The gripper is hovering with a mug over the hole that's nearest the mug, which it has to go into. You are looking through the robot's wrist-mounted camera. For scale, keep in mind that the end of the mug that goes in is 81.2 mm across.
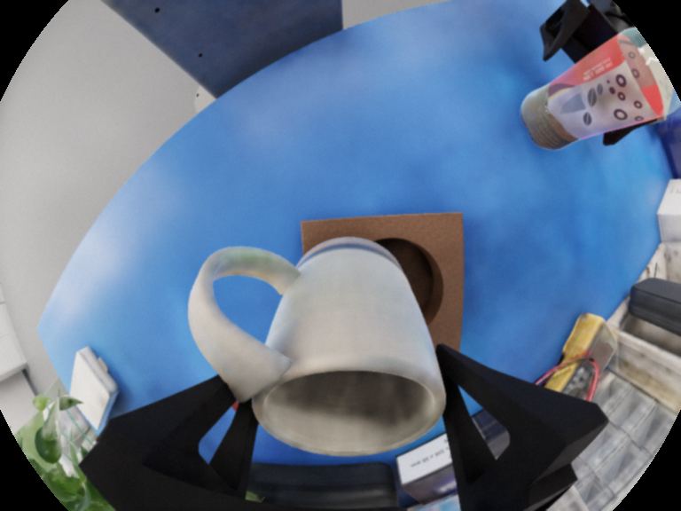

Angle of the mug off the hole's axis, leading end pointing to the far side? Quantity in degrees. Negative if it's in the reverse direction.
-15

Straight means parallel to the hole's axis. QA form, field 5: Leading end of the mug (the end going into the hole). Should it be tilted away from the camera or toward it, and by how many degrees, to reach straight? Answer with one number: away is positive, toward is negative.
15°

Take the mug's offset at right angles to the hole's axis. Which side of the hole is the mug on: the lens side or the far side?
the lens side

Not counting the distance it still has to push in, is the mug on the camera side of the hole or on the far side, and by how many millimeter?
On the camera side, 14.0 mm.
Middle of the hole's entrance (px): (391, 293)
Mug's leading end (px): (348, 292)
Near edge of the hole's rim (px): (375, 240)
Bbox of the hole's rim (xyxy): [337, 238, 443, 342]
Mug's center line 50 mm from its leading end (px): (350, 339)
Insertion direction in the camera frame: [0.03, -0.11, 0.99]
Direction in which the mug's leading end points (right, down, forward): [0.01, -0.36, 0.93]
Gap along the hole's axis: 13.3 mm
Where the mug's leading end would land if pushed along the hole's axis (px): (348, 288)
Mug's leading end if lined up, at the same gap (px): (394, 298)
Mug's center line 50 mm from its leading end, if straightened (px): (347, 318)
